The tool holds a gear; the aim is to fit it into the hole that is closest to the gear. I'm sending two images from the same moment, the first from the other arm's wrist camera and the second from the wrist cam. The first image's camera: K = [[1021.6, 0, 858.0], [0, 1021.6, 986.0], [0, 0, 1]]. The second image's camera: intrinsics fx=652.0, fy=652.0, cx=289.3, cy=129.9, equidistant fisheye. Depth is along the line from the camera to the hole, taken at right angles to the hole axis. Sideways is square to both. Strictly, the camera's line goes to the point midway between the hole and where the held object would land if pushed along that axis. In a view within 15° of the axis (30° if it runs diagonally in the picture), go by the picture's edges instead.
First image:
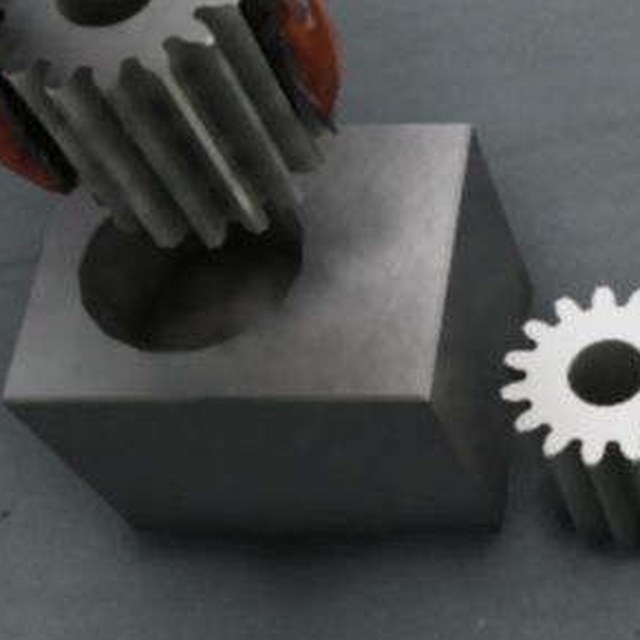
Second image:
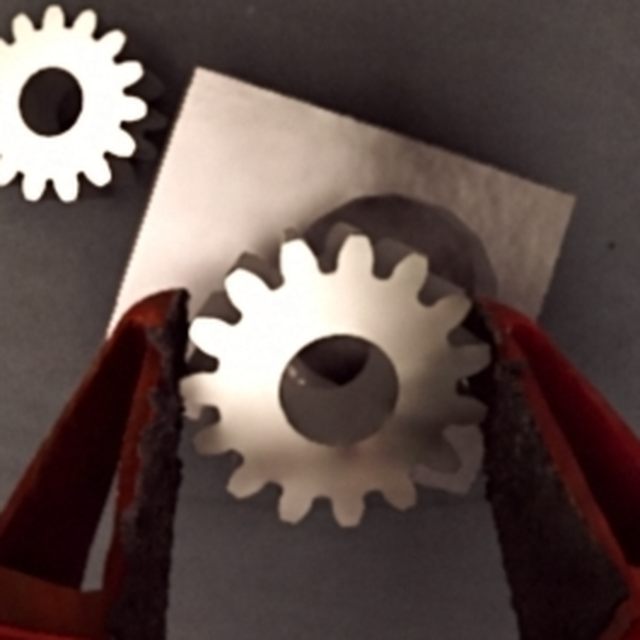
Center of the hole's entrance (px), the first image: (191, 259)
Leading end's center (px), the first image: (211, 157)
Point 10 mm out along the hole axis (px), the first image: (154, 208)
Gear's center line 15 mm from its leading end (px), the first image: (152, 63)
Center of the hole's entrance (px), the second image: (389, 307)
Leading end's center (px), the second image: (325, 346)
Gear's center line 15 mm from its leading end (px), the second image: (332, 370)
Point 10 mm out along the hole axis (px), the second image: (398, 318)
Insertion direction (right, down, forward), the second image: [-0.01, 0.08, 1.00]
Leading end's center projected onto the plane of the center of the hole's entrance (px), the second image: (320, 330)
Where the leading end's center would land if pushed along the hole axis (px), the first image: (254, 225)

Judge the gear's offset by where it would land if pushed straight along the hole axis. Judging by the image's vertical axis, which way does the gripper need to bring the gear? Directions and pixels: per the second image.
Up

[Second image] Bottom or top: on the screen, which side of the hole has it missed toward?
bottom

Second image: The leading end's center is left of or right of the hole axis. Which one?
Left

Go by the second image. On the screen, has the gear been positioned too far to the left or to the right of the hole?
It has been positioned too far to the left.

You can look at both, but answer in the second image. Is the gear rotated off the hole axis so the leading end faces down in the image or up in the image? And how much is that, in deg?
1° down

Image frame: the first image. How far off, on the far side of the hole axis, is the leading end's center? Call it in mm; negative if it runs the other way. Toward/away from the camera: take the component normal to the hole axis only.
0.2
